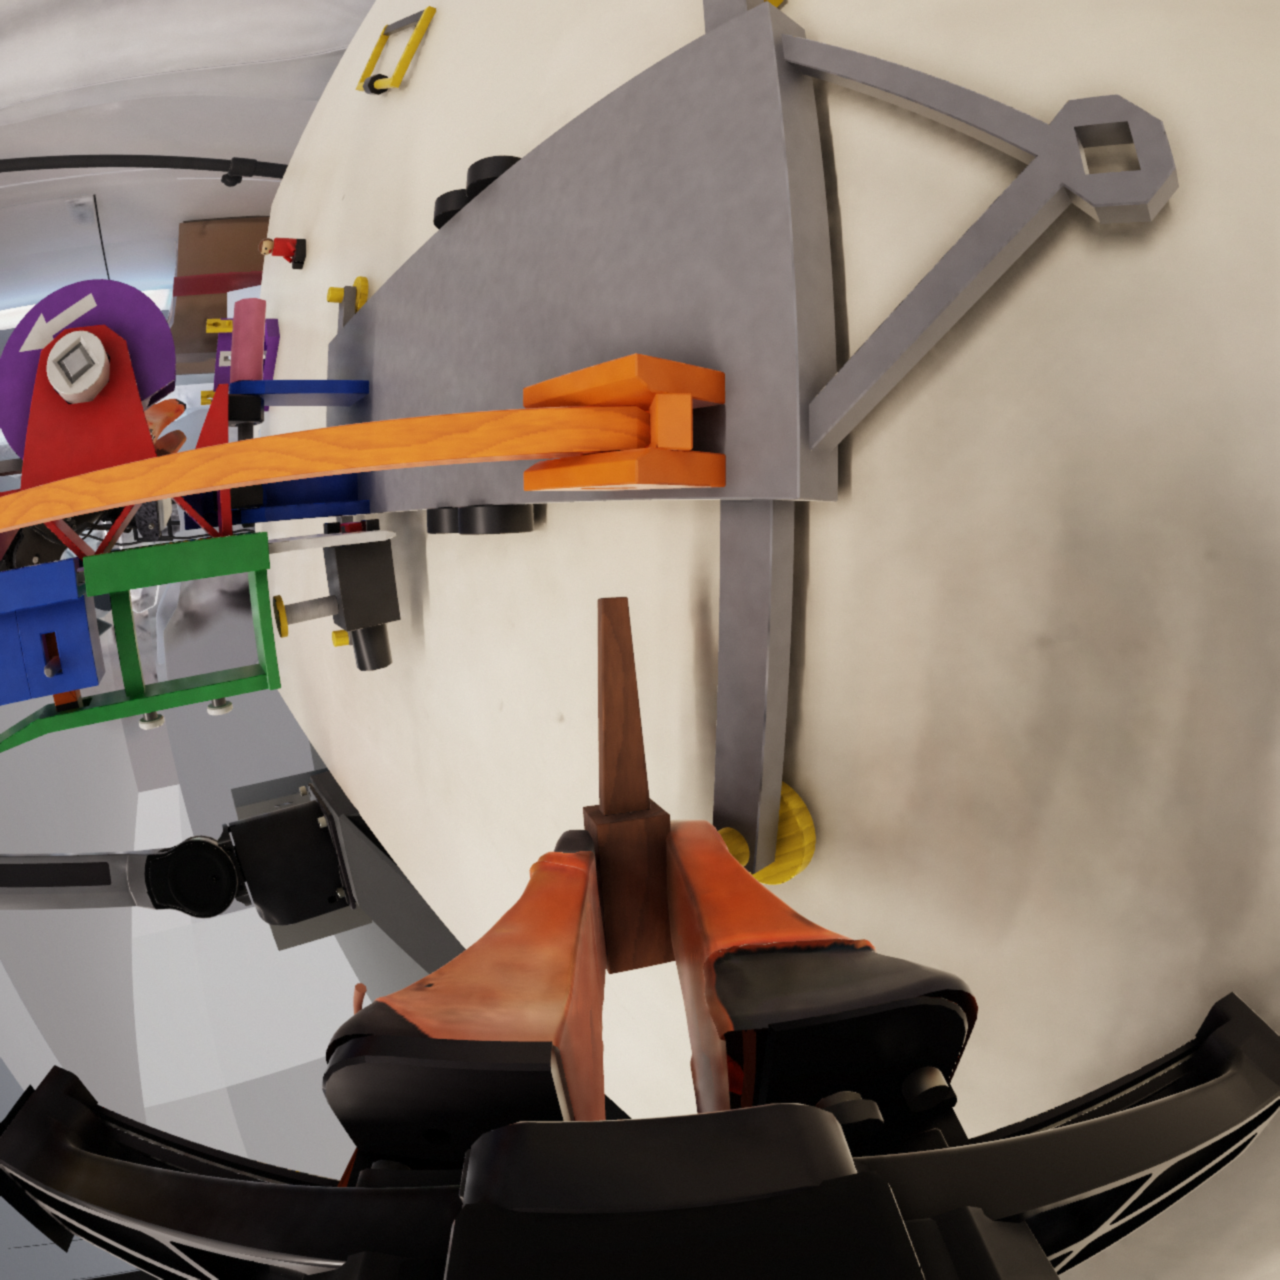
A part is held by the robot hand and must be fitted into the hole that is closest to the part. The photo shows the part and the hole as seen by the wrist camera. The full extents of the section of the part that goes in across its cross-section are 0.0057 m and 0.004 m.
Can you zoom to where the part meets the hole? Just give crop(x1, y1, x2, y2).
crop(440, 430, 780, 770)
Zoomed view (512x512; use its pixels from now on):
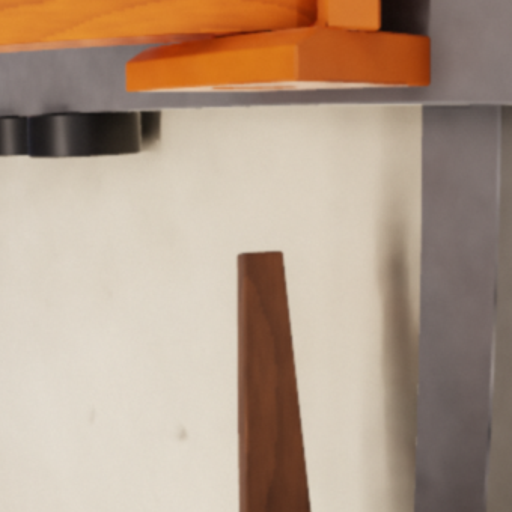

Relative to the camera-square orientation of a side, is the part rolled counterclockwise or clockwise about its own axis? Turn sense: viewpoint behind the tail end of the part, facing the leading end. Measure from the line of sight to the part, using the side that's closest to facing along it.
clockwise

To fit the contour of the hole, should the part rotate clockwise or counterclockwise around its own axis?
counterclockwise

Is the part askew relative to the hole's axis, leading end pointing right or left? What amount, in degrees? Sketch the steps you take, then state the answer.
Leading end at (259, 252)
30 mm back along its center line: (273, 496)
If it were straight, that would be at (268, 484)
The difference has a component of 4.9 px right
At about 7.93 px/mm, that's 4.9 / 7.93 = 0.6 mm
Its tail end leans asin(0.6 / 30) = 1° that way, so its leading end points left
Answer: left, 1°

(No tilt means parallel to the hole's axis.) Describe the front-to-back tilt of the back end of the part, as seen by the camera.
Leaning toward the camera

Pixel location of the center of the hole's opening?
(252, 86)

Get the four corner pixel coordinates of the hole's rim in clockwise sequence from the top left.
(214, 87), (291, 84), (289, 86), (216, 88)

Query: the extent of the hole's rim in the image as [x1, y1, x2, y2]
[214, 84, 291, 88]

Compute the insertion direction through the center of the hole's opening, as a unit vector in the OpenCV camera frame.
[-0.03, -0.98, -0.21]

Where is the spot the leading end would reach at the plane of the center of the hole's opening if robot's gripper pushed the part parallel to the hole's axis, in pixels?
(254, 86)
